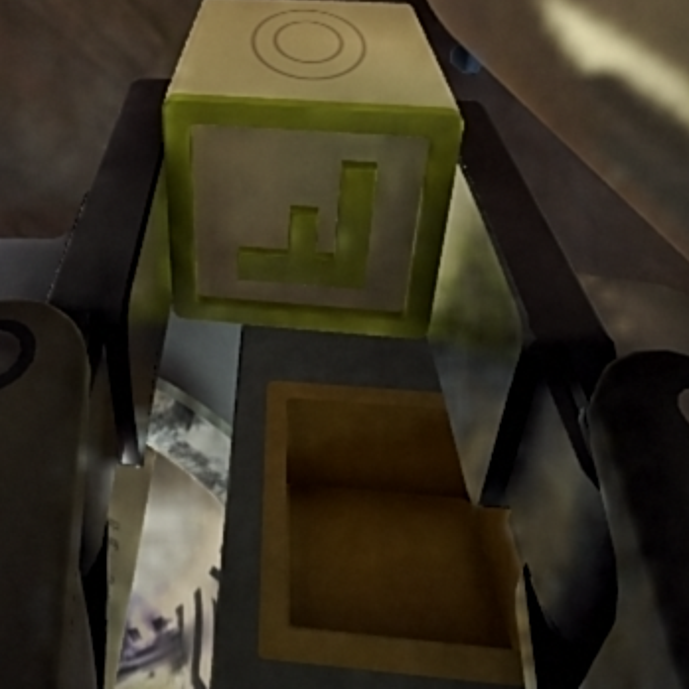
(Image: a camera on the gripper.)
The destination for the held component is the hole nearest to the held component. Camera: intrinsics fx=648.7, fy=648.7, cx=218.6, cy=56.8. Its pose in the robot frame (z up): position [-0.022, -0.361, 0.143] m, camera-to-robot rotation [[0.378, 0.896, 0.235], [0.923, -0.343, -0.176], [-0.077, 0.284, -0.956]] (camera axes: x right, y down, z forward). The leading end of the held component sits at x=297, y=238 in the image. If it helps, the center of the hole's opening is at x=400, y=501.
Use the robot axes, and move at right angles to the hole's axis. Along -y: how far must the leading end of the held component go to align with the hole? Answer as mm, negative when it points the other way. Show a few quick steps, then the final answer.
Move right ≈ 16.0 mm, along [0.38, 0.91, 0.17]
Move to the far side ≈ -8.5 mm, along [0.07, 0.16, -0.99]
y: 16.0 × 0.91 + -8.5 × 0.16 = 13.2 mm
So: -13.2
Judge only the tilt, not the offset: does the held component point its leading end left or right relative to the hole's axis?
Left
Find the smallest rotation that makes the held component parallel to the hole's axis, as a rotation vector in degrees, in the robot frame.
[-3, -8, 0]
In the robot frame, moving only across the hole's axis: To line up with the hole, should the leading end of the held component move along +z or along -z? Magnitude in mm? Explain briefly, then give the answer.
Move right ≈ 16.0 mm, along [0.38, 0.91, 0.17]
Move to the far side ≈ -8.5 mm, along [0.07, 0.16, -0.99]
z: 16.0 × 0.17 + -8.5 × -0.99 = 11.1 mm
So: +z, 11.1 mm
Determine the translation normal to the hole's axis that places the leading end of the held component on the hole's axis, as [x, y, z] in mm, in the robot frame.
[5.6, 13.2, 11.0]
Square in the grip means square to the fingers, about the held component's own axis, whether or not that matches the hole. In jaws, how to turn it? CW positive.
-2°
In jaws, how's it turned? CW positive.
+2°
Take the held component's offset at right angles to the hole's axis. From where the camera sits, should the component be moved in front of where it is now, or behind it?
in front
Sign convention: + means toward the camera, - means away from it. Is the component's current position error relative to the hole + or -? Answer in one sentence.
The error is -.
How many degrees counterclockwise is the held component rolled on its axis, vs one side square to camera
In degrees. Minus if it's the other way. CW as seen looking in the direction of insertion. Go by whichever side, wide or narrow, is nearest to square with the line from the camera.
+3
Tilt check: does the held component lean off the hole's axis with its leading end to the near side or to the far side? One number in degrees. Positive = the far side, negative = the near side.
+8
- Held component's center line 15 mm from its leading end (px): x=304, y=144
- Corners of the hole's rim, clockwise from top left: x=285, y=396, x=482, y=412, x=572, y=658, x=286, y=626
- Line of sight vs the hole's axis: 41 degrees
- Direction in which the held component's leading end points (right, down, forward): [-0.01, 0.91, 0.42]
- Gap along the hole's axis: 31.3 mm
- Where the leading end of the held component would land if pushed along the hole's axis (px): x=288, y=423
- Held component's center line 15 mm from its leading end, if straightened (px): x=302, y=136
